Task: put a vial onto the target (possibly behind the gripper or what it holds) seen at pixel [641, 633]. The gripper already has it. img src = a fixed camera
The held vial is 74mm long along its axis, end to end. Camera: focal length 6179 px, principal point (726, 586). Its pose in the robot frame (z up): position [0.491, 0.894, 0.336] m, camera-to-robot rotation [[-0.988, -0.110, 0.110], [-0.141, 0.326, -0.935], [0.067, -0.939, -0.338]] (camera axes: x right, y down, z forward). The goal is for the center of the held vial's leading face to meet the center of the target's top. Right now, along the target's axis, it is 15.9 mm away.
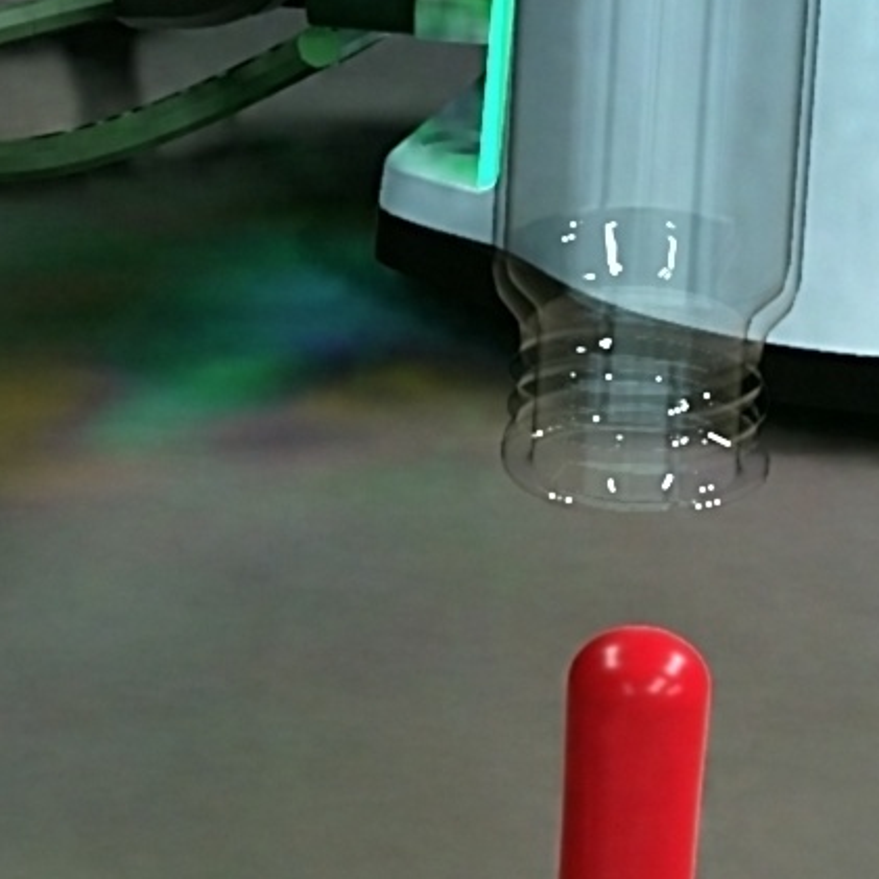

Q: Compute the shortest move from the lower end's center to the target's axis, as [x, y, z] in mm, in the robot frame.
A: [-1.2, -3.0, 0.0]
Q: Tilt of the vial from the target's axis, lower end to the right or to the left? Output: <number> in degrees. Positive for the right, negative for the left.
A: 0
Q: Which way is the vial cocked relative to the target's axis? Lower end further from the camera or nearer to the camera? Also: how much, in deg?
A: further, 3°
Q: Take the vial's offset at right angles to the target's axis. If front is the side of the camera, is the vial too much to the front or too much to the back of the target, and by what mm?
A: Too much to the front, 3 mm.
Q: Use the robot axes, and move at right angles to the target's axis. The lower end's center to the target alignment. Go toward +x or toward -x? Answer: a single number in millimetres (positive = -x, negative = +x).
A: 1
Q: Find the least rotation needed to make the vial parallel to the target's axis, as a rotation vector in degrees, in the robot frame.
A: [3, 0, 0]
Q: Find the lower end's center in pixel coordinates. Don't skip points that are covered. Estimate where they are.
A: (634, 473)
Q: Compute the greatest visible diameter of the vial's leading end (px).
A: 266 px
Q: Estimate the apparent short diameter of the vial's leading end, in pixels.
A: 100 px
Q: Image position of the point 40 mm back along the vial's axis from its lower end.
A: (660, 35)
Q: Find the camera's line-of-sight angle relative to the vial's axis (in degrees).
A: 68°
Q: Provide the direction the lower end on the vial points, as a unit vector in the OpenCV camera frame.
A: [-0.06, 0.92, 0.39]
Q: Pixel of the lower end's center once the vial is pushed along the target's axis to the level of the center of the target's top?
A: (623, 643)
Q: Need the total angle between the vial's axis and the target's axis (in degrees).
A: 3°
